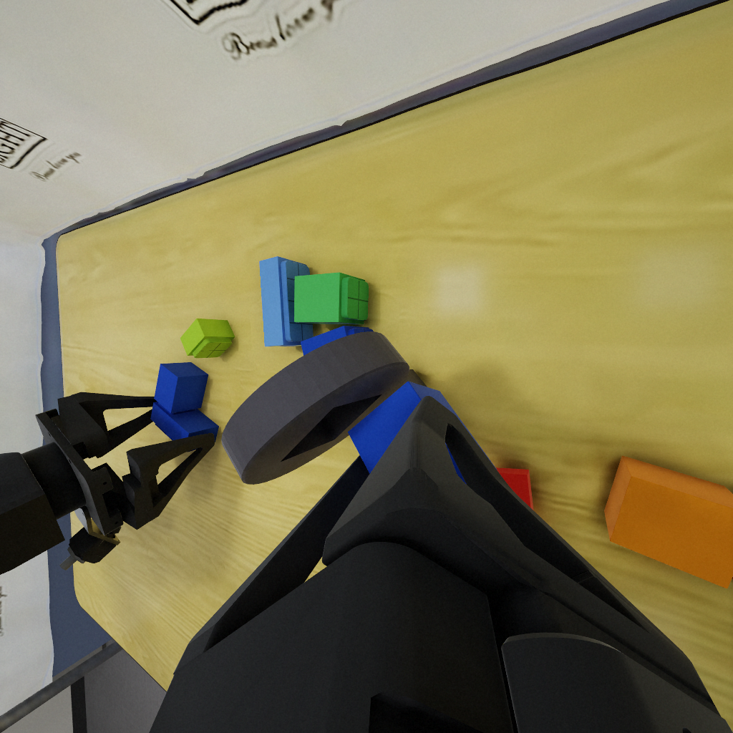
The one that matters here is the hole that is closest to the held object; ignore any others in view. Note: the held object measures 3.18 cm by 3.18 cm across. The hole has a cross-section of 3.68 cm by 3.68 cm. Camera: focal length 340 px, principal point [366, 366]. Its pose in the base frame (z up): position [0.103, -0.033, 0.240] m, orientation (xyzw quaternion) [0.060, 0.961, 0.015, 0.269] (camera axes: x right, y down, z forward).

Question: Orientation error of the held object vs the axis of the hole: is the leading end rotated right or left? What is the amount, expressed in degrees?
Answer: right, 5.8°

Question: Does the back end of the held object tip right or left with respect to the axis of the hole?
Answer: left
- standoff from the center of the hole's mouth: 11.1 mm

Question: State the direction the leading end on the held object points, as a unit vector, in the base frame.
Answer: [0.56, -0.80, -0.20]

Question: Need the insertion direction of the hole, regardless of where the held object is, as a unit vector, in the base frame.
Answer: [0.57, -0.82, 0.00]
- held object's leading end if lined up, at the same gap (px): [348, 447]

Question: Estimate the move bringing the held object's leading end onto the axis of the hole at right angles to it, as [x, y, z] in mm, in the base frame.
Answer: [19.6, 13.5, 9.0]
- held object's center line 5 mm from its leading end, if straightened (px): [403, 420]
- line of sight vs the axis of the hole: 77.6°
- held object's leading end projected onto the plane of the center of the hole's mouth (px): [380, 389]

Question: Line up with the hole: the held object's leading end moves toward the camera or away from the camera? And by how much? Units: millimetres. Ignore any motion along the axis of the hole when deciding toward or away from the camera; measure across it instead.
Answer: away, 5.0 mm

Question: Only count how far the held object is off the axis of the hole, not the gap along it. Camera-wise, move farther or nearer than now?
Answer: Farther

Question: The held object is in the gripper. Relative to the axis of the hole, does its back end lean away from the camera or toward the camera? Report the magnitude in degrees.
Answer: toward, 9.9°

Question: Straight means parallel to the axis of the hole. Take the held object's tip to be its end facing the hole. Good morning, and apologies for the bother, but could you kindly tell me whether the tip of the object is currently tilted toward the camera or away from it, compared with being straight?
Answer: Away
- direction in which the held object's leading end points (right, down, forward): [-0.47, -0.75, 0.46]
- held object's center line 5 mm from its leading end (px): [402, 420]

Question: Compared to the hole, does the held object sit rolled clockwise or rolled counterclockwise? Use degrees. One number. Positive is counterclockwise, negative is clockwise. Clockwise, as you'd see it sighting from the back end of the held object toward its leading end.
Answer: -7.4
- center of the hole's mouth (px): [333, 426]
